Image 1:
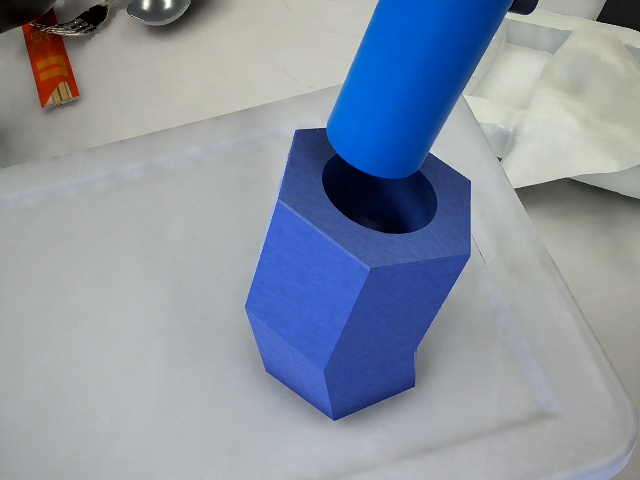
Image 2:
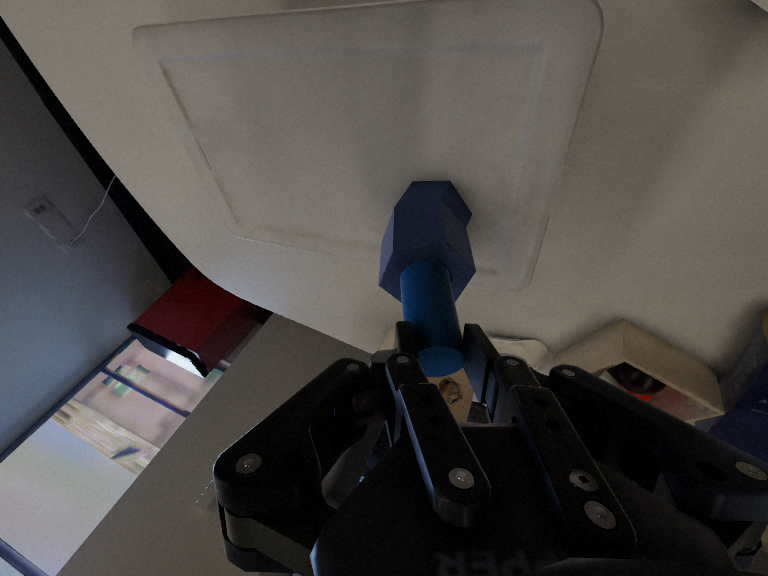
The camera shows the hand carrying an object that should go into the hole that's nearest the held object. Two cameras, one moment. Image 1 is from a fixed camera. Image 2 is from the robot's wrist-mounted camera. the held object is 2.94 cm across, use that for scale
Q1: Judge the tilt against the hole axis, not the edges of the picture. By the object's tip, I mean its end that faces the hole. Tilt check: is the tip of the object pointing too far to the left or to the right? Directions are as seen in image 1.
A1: left
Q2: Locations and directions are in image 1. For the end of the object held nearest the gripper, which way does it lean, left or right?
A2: right
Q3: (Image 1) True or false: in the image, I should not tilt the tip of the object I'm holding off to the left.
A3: True
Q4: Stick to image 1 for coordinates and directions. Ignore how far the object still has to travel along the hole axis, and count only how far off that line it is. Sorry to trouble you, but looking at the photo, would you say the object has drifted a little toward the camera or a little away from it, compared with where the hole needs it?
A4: away
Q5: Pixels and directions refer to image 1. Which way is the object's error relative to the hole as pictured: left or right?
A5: Left
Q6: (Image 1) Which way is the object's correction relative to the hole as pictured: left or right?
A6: Right
